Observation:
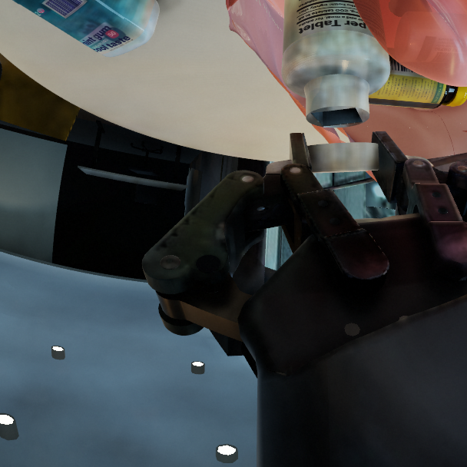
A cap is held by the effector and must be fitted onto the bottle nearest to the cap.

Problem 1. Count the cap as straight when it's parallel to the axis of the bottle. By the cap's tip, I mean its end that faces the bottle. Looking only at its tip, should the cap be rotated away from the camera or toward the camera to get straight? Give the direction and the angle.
Away from the camera, 9.6°
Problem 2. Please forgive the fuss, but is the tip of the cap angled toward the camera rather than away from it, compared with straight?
Yes
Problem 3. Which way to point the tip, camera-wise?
Away from the camera.
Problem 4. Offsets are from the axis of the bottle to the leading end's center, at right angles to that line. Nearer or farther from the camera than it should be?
farther
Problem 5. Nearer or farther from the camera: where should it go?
nearer
